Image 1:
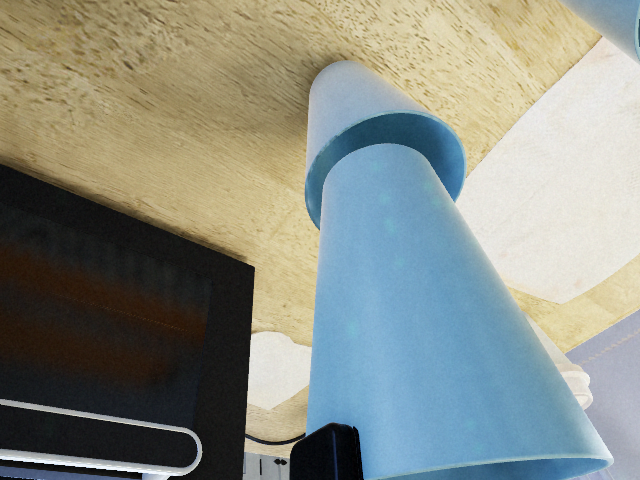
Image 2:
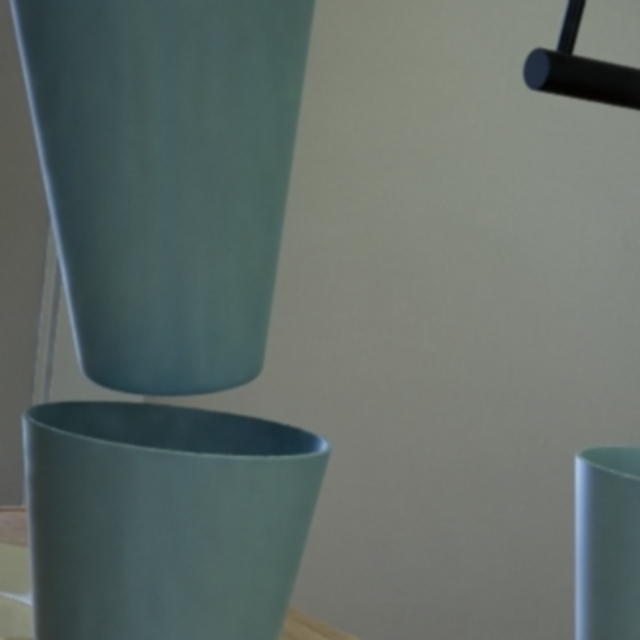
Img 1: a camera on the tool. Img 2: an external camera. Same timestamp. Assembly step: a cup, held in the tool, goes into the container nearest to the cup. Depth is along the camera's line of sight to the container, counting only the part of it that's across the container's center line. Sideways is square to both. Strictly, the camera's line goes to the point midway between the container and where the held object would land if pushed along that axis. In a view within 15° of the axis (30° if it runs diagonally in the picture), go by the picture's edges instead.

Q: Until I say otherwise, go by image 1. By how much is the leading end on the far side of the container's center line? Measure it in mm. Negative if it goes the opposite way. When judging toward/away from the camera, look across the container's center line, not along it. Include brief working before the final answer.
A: Image 1: leading end at [376, 184], container at [386, 189]
Image 2: leading end at [172, 373], container at [180, 427]
Let g be the gap along the axis, d the offset away from image 1's camera, and s the offset to the right in image 1
s ≈ -3.5 mm
In image 1 it looks -4.0 mm out along the axis: 0.62 g + 0.78 d + 0.01 s = -4.0
In image 2 it looks 15.7 mm out along the axis: 0.99 g - 0.15 d = 15.7
Solving: g = 13.5 mm, d = -15.8 mm
Answer: -15.8
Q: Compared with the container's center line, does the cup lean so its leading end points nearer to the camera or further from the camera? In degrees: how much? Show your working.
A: Leading end at [376, 184]
50 mm back along its center line: [397, 270]
If it were straight, that would be at [407, 255]
The difference has a component of 12.4 px further from the camera
At about 1.66 px/mm, that's 12.4 / 1.66 = 7.5 mm
Its tail end leans asin(7.5 / 50) = 9° that way, so its leading end points nearer to the camera
Answer: 9° nearer
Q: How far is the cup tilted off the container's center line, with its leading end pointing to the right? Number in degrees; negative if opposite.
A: 7
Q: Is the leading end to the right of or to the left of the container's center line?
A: Left
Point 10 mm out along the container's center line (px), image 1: [391, 200]
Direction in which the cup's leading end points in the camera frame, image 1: [-0.09, -0.79, 0.61]
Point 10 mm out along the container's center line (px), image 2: [184, 393]
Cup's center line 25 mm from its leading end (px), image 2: [171, 291]
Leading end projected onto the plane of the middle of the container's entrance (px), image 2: [168, 418]
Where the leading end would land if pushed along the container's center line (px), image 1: [370, 169]
